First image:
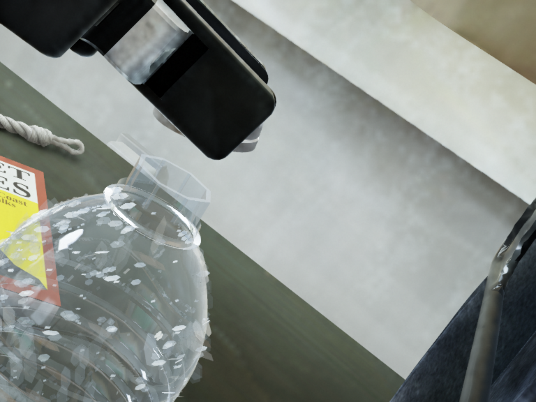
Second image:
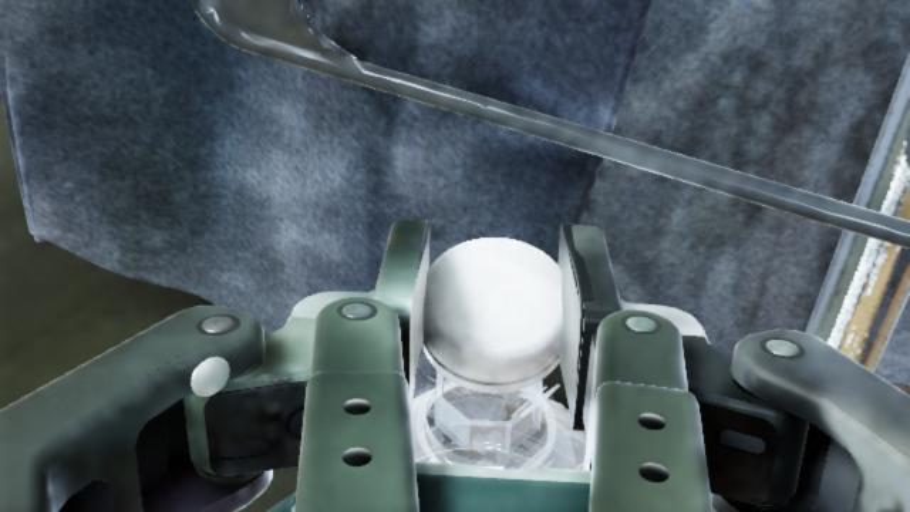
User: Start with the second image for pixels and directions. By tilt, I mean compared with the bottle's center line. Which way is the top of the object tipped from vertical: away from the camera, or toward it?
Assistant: toward
